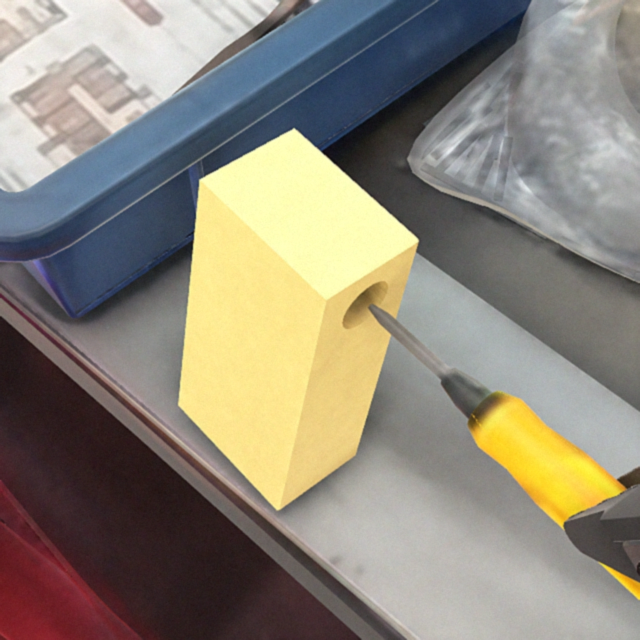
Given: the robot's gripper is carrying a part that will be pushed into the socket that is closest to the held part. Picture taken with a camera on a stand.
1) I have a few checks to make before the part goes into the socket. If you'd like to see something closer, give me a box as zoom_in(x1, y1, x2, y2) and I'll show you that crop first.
zoom_in(320, 230, 510, 420)
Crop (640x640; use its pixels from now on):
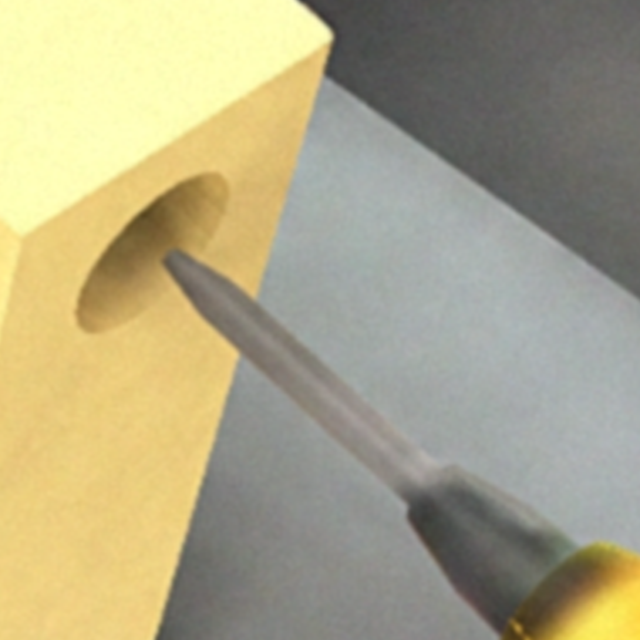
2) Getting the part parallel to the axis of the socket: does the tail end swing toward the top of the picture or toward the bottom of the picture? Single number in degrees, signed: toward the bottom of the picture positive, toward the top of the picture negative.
1.0
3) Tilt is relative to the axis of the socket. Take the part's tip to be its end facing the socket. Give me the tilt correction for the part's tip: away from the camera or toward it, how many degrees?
Toward the camera, 4.5°
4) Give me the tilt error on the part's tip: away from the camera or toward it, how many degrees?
Away from the camera, 4.5°
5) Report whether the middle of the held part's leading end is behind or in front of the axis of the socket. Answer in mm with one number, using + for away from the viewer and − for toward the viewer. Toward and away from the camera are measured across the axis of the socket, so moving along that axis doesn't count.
-0.7
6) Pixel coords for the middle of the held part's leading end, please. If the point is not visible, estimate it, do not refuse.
[170, 257]
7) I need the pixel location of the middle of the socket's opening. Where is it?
[152, 253]
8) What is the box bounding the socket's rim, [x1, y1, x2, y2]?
[75, 173, 228, 333]
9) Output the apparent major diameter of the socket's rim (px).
208 px
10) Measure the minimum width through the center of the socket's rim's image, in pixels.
76 px
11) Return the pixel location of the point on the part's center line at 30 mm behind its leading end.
[471, 529]
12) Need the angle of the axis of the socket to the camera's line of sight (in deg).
68.6°
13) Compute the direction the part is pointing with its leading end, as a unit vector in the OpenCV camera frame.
[-0.65, -0.61, 0.45]
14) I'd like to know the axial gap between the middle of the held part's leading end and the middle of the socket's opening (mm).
1.4 mm
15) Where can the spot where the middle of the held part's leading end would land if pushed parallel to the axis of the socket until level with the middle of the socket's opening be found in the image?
[157, 244]
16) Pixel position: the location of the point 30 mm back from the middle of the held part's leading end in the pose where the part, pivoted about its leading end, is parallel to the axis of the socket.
[474, 542]
